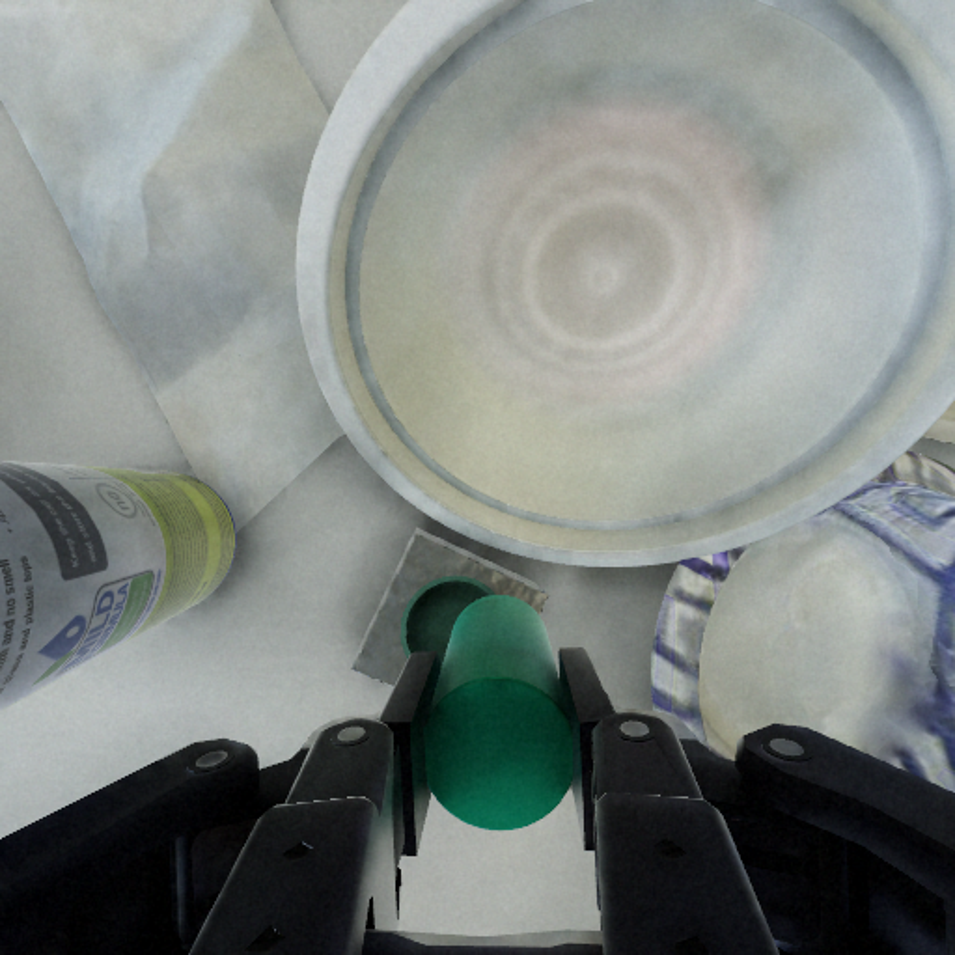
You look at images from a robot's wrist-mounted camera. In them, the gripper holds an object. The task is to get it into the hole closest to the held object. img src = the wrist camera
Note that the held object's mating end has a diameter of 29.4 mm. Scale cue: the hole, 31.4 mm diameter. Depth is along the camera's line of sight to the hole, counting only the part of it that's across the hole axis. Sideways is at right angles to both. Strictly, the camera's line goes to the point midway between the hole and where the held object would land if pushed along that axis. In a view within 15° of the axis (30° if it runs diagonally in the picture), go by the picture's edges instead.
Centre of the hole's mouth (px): (454, 629)
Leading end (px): (499, 642)
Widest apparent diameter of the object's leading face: 97 px
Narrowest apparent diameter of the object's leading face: 95 px
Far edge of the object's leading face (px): (517, 687)
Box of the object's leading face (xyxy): [451, 594, 548, 690]
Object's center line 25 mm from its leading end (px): (499, 677)
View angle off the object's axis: 20°
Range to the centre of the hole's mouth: 17.1 cm
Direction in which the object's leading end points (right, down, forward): [0.05, -0.03, 1.00]
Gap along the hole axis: 11.8 mm
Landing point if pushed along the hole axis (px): (493, 631)

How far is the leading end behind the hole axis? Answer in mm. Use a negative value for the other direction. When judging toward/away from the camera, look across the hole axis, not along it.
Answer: 5.7

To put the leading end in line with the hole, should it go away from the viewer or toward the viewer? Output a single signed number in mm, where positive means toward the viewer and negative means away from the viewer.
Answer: 5.7

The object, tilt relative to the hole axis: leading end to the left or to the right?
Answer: Right
